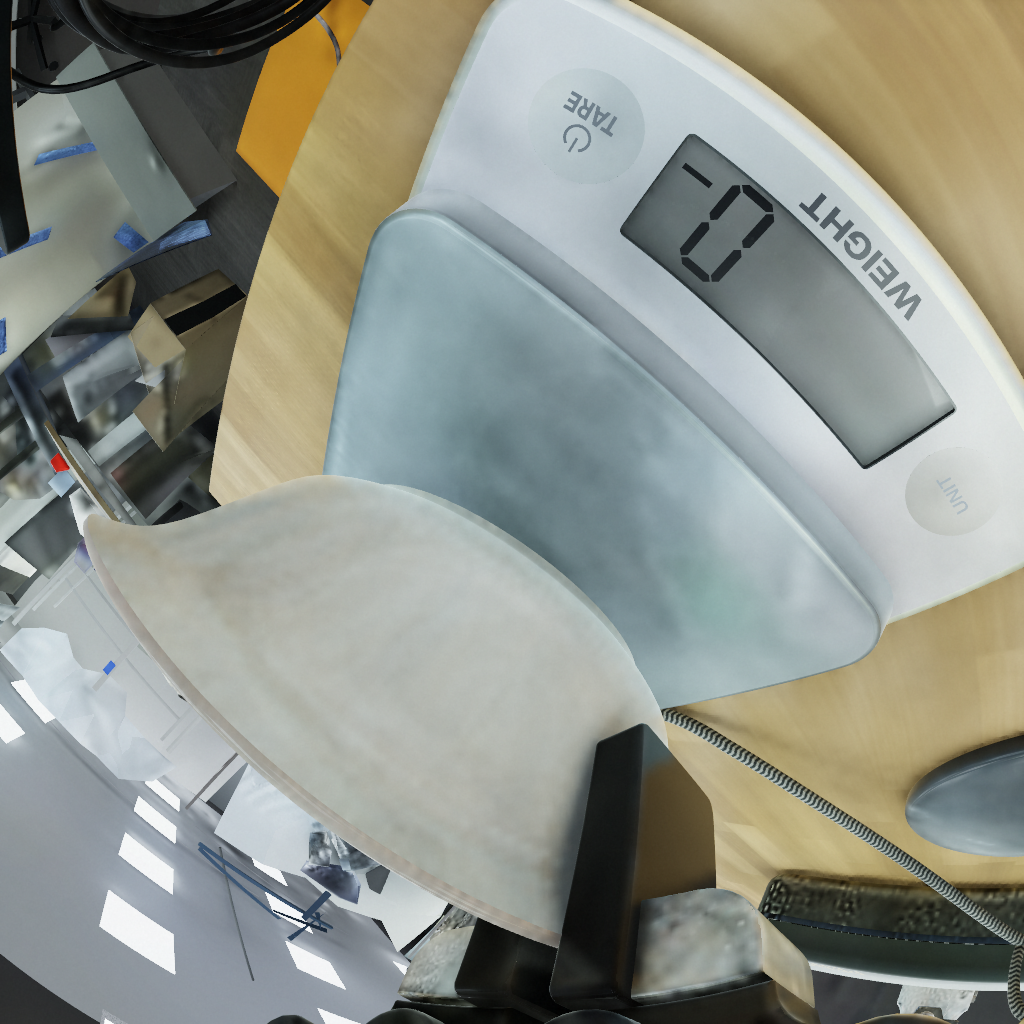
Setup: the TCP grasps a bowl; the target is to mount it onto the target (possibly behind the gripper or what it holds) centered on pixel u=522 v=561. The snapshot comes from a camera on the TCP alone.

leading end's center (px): [488, 603]
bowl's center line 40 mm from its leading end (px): [393, 733]
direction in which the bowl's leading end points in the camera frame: [0.54, -0.70, 0.46]
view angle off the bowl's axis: 73°
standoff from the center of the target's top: 21.9 mm
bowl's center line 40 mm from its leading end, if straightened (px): [392, 731]
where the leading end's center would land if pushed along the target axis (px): [531, 545]
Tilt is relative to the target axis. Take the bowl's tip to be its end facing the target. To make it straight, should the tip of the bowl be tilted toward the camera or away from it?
The tip should be tilted 7° away from the camera.
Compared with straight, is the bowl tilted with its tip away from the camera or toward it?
It's tilted with its tip toward the camera.
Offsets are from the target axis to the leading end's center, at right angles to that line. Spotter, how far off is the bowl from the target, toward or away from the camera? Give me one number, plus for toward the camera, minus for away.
+9.4 mm
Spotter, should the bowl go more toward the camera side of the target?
No
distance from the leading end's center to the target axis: 9.4 mm
